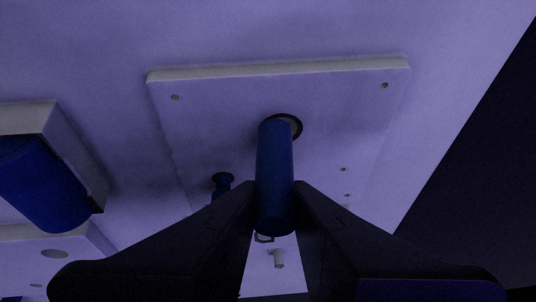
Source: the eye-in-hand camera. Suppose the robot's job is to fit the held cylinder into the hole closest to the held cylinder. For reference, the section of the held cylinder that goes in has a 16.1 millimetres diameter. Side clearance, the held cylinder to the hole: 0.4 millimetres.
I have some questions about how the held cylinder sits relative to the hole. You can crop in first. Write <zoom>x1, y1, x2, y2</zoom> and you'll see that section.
<zoom>170, 90, 340, 260</zoom>
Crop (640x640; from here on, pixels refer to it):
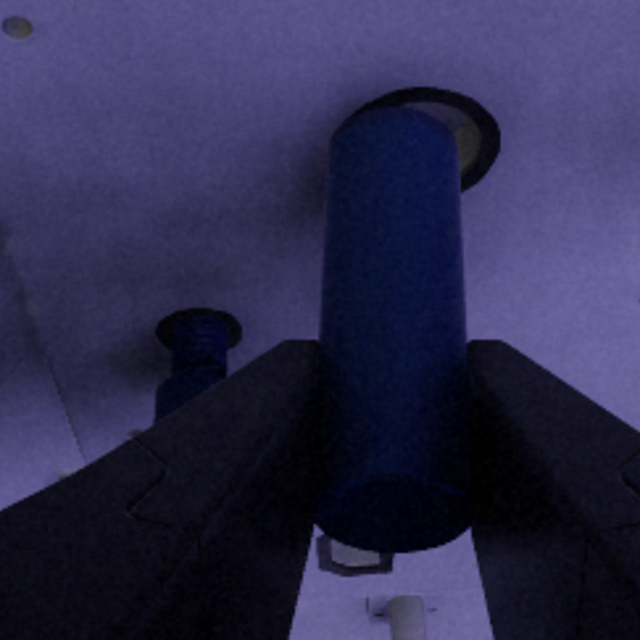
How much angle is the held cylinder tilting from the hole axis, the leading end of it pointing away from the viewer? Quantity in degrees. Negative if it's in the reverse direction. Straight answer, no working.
1
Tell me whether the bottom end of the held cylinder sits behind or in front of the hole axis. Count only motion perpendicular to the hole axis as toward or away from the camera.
In front
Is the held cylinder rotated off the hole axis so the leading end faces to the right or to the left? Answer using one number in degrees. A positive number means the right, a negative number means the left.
5
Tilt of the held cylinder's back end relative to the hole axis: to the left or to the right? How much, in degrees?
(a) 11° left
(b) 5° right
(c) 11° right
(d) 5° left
d
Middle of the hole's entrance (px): (415, 149)
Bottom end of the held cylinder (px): (393, 150)
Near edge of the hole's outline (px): (409, 102)
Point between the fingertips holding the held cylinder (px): (407, 367)
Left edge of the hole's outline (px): (349, 158)
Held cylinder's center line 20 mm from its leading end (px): (392, 279)
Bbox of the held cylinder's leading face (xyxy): [328, 103, 458, 194]
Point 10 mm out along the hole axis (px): (423, 208)
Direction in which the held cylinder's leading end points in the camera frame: [0.02, -0.76, 0.65]
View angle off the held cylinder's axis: 46°
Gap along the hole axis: 5 mm
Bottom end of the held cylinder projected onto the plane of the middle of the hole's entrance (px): (389, 123)
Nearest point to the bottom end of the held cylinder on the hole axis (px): (419, 176)
